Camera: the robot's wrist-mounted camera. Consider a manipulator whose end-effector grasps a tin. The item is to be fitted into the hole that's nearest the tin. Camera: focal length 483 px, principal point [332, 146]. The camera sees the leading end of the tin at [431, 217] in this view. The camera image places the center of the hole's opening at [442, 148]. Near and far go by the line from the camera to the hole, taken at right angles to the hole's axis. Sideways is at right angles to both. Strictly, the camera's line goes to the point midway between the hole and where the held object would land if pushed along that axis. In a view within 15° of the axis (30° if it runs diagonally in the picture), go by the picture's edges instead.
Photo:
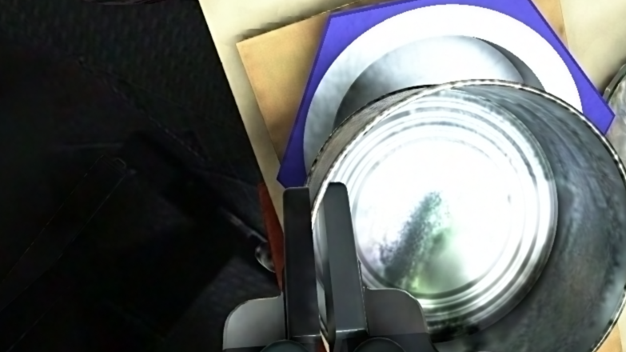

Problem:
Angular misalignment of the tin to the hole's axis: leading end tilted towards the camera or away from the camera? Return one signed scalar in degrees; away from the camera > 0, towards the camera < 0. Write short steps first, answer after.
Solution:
Leading end at [431, 217]
30 mm back along its center line: [469, 246]
If it were straight, that would be at [453, 266]
The difference has a component of 9.2 px towards the camera
At about 3.46 px/mm, that's 9.2 / 3.46 = 2.7 mm
Its rear end leans asin(2.7 / 30) = 5° that way, so its leading end points away from the camera
Answer: 5
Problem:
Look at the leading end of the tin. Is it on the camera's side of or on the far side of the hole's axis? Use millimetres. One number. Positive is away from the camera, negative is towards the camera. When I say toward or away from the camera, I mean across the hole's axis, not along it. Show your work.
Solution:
Leading end at [431, 217], hole at [442, 148]
Gap along the axis ≈ 37.1 mm
Pushed straight in, it lands at [413, 176]
Its miss has a component of 11.1 px away from the camera
Scale that way ≈ 2.42 px/mm
Offset = 11.1 / 2.42 = 4.6 mm
Answer: 4.6
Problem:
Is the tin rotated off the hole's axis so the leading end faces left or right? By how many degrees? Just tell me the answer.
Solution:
12 degrees left
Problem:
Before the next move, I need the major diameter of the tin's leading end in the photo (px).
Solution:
265
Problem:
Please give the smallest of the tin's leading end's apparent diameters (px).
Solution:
249
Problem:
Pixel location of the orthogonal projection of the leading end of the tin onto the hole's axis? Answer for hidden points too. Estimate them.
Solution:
[467, 183]
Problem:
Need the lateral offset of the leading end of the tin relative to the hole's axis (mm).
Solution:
15.6
